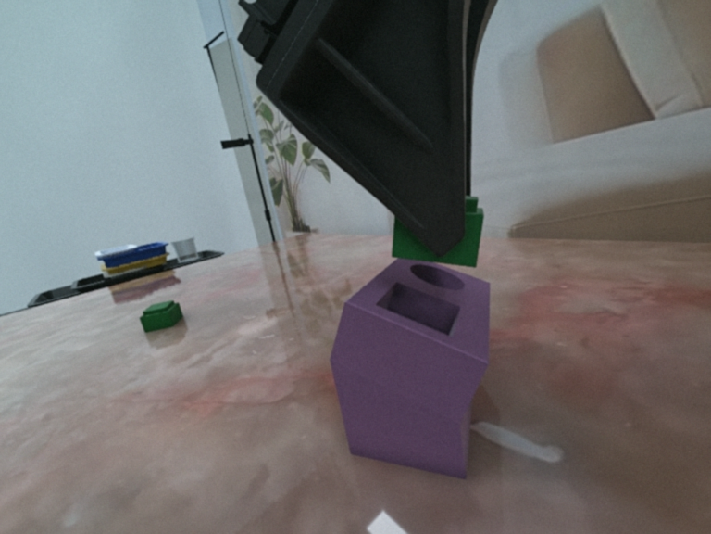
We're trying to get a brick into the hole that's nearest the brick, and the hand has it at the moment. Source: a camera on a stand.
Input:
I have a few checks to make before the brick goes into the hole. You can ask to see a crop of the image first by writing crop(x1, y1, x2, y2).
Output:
crop(350, 200, 510, 360)
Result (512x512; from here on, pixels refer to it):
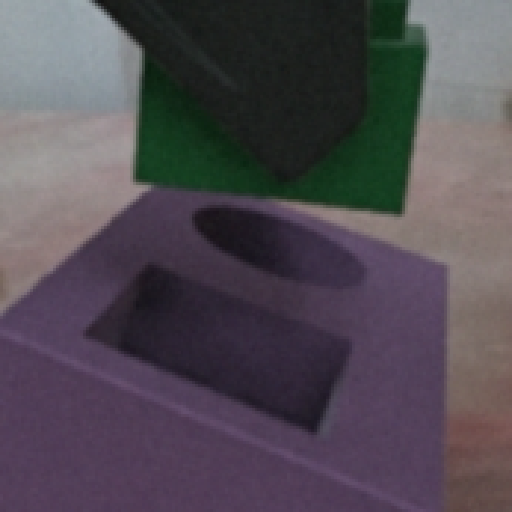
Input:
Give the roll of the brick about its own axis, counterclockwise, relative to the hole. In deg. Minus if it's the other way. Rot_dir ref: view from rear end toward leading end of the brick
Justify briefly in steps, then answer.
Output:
Across its leading end, its midline runs from [159, 157] to [404, 186]
Matched to the hole, that would run from [160, 157] to [404, 187]
So it's rolled about 2° counterclockwise
=> +2
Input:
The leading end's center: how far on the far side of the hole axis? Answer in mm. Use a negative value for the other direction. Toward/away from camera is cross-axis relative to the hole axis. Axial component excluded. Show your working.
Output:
Leading end at [277, 171], hole at [226, 339]
Gap along the axis ≈ 24.0 mm
Pushed straight in, it lands at [221, 329]
Its miss has a component of 7.6 px away from the camera
Scale that way ≈ 2.86 px/mm
Offset = 7.6 / 2.86 = 2.7 mm
=> +2.7
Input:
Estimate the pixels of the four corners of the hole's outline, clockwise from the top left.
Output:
[148, 262], [353, 342], [329, 440], [80, 335]
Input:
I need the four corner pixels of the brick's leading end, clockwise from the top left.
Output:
[131, 182], [183, 137], [405, 162], [403, 217]
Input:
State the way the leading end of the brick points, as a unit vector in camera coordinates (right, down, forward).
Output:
[-0.04, 0.96, 0.27]
